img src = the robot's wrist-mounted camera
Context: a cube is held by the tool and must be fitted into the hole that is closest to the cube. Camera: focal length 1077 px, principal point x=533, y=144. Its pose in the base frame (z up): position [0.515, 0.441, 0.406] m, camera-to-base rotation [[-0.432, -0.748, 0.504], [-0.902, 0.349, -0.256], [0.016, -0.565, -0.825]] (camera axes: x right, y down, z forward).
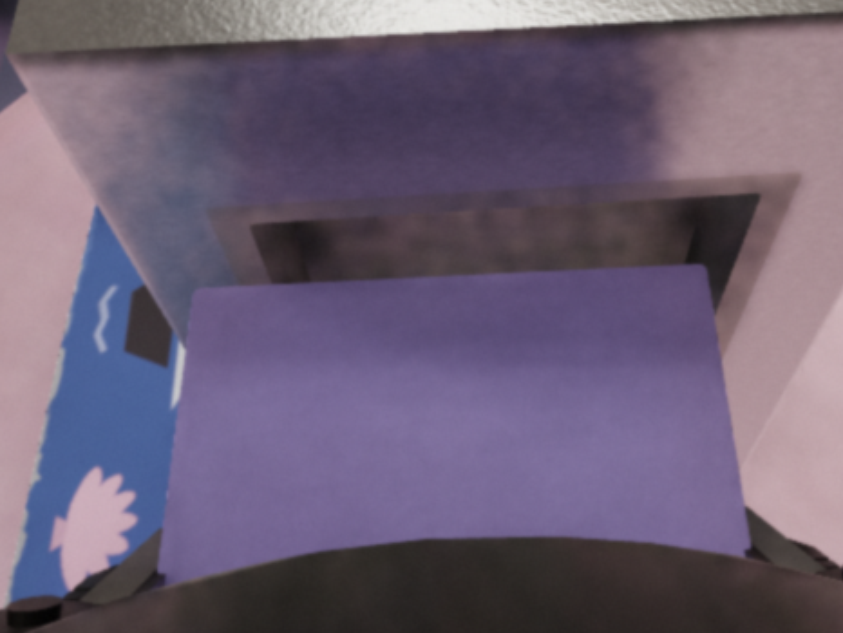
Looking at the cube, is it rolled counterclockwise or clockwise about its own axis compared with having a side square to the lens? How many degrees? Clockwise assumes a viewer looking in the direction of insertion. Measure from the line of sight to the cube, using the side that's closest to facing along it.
Clockwise, 1 degree

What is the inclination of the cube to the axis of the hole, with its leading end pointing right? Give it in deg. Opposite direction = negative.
0

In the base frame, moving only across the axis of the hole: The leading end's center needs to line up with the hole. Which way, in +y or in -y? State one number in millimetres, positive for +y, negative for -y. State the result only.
-9

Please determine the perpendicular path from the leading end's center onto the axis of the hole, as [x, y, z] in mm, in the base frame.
[-3.3, -8.7, -5.5]

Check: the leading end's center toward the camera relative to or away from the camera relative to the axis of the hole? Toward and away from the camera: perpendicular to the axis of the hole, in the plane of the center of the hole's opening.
Toward

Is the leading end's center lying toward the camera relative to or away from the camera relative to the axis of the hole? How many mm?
Toward, 6 mm

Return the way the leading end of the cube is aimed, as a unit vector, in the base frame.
[0.93, -0.36, 0.06]

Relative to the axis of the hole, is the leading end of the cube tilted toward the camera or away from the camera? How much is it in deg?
Toward, 3 degrees

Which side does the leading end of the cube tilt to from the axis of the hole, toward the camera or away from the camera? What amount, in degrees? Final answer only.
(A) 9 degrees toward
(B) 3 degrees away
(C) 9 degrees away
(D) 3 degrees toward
D

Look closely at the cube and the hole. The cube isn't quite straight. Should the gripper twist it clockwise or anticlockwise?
anticlockwise

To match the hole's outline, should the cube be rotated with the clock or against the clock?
against

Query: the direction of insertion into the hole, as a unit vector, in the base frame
[0.93, -0.36, 0.00]
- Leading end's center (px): x=455, y=362
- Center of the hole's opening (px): x=509, y=320
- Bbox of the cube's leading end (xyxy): [192, 260, 707, 436]
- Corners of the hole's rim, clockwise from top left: x=248, y=224, x=762, y=192, x=691, y=386, x=323, y=413
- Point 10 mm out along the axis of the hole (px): x=513, y=375
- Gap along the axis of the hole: 9 mm
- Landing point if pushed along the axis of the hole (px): x=452, y=309
